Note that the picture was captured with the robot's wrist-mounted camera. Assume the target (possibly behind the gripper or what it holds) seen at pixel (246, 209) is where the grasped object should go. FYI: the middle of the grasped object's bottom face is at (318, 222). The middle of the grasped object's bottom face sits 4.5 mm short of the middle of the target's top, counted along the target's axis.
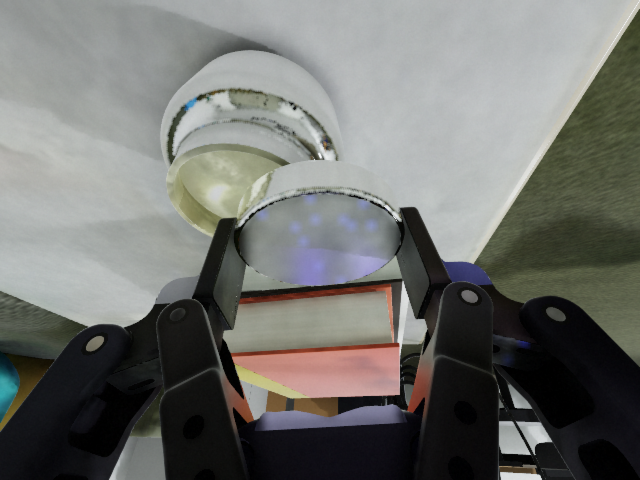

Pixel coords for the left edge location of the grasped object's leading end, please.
(237, 215)
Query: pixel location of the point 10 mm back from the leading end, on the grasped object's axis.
(319, 243)
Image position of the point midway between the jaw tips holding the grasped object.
(318, 222)
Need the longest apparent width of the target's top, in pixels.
158 px
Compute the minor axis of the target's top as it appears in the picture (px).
98 px
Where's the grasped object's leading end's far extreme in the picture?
(306, 262)
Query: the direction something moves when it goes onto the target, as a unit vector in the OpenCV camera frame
[0.04, -0.82, 0.58]
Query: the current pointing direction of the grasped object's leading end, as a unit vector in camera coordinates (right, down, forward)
[-0.04, -0.82, 0.58]
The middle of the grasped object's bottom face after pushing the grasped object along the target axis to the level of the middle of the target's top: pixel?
(319, 214)
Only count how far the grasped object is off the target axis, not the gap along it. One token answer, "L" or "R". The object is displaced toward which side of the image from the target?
R
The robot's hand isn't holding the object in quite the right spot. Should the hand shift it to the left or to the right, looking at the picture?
It should shift it to the left.
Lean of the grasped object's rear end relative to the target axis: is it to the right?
Yes
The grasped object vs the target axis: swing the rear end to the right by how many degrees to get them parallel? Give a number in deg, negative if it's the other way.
-4
